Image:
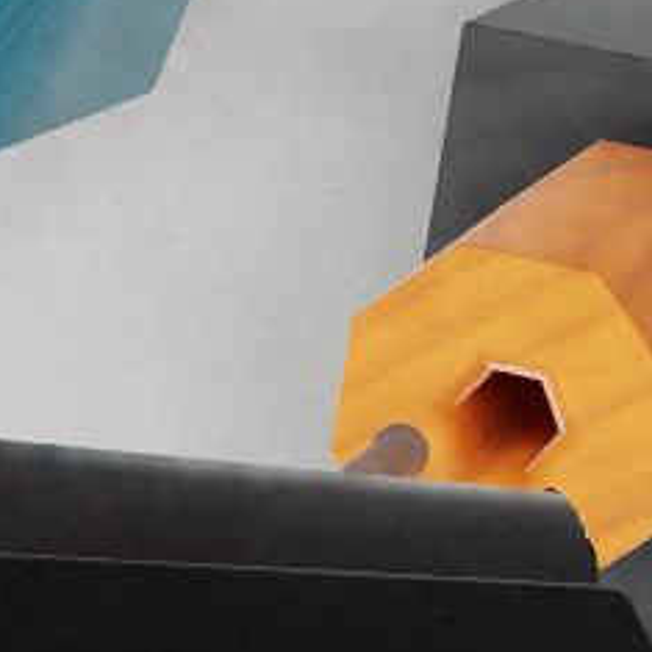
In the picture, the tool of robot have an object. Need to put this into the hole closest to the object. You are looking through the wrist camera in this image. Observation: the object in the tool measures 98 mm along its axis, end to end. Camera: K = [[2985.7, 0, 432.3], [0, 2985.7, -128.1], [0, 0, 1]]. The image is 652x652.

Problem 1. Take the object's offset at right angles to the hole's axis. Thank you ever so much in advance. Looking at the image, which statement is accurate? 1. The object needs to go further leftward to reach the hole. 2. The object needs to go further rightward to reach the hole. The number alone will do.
2
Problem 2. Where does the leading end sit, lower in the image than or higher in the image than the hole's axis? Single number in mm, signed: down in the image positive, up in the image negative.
0
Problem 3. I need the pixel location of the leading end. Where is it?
(409, 445)
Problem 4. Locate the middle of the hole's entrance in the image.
(501, 424)
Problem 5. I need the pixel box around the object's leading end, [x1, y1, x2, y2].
[382, 417, 436, 473]
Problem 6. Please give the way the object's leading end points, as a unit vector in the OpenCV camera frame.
[0.31, -0.08, 0.95]
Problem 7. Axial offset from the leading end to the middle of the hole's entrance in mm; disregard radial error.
7 mm
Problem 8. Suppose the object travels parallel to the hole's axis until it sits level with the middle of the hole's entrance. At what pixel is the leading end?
(438, 417)
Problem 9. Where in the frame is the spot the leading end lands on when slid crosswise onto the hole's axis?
(474, 452)
